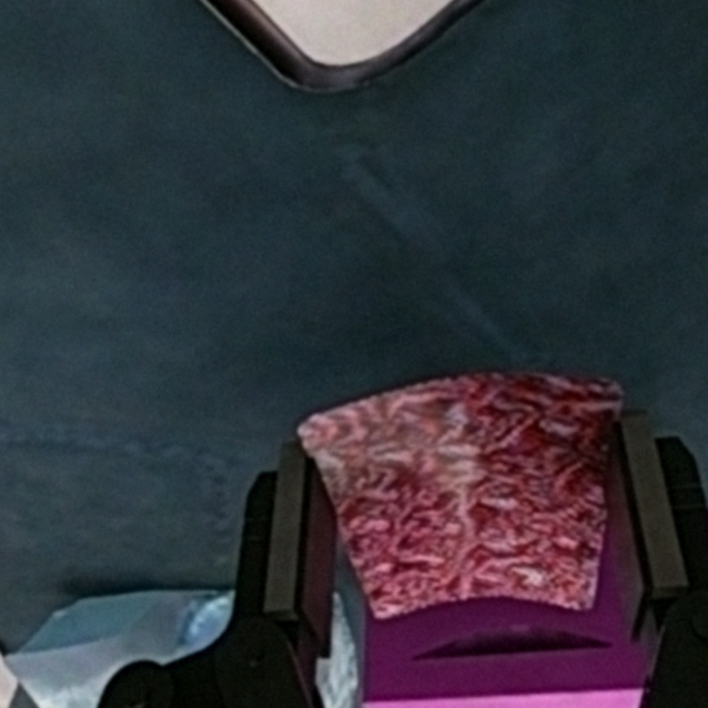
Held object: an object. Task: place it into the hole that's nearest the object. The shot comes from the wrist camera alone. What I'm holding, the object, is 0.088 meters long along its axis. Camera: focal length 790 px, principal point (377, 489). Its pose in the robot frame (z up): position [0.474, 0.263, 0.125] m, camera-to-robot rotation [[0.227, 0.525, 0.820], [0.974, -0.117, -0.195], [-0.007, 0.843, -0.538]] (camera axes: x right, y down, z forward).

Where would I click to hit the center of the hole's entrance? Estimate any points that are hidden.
(508, 639)
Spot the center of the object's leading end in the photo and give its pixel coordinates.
(482, 605)
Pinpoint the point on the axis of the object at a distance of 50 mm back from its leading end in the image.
(468, 505)
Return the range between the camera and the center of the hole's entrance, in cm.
24.1 cm
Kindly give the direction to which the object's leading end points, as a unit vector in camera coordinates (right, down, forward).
[0.16, 0.54, 0.82]
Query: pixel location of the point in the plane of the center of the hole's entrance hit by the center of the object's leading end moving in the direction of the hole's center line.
(494, 647)
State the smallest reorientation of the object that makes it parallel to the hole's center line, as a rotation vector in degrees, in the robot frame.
[0, 1, 4]
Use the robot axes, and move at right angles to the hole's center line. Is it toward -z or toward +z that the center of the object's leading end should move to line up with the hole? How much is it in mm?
-z, 2.2 mm
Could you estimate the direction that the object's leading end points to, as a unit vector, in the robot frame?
[1.00, -0.06, 0.01]
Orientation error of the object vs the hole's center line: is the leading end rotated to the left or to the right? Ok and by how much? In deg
left, 4°
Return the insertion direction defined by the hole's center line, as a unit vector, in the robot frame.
[1.00, 0.00, 0.00]
